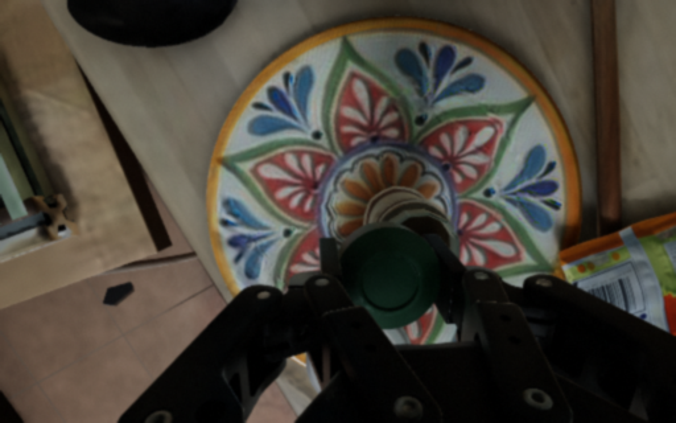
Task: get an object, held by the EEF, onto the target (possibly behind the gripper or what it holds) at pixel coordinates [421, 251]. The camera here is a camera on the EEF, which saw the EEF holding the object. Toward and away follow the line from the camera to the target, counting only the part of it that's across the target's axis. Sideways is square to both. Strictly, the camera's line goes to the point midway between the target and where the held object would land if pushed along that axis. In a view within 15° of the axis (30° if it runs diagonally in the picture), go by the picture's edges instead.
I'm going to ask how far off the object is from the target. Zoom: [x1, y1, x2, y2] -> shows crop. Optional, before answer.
[240, 120, 500, 380]
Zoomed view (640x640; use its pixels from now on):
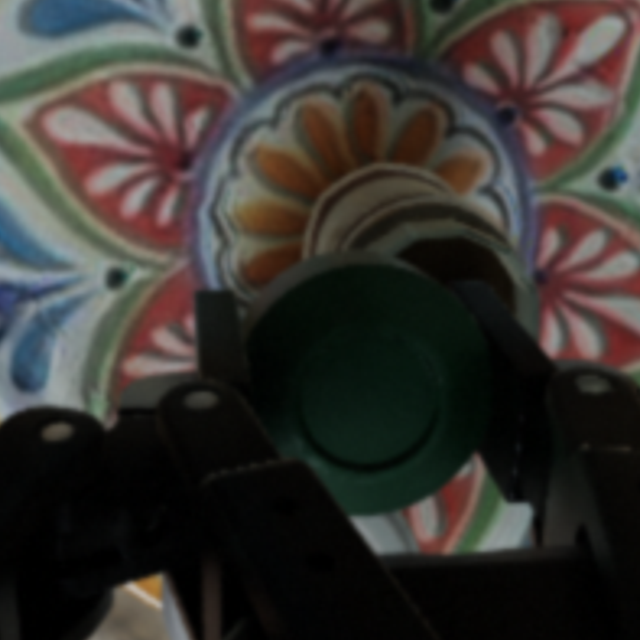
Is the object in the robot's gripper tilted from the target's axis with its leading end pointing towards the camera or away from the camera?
towards
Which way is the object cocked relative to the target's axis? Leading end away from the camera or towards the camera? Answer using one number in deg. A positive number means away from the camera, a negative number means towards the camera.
-4
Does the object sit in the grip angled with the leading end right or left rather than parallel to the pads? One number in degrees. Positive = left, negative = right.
-2
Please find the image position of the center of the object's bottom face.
[348, 364]
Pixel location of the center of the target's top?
[446, 323]
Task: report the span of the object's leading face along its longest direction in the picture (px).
235
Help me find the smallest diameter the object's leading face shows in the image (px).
223
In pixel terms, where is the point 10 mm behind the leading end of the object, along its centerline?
[359, 383]
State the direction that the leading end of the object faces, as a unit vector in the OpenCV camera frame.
[-0.06, -0.17, 0.98]
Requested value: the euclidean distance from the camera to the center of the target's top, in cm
17.6 cm
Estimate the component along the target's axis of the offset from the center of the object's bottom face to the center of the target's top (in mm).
10
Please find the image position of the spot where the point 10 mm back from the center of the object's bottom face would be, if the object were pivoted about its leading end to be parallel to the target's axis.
[354, 382]
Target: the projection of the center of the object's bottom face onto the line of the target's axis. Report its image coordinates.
[457, 338]
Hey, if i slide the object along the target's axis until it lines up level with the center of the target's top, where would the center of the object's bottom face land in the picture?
[343, 347]
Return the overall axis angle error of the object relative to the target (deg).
5
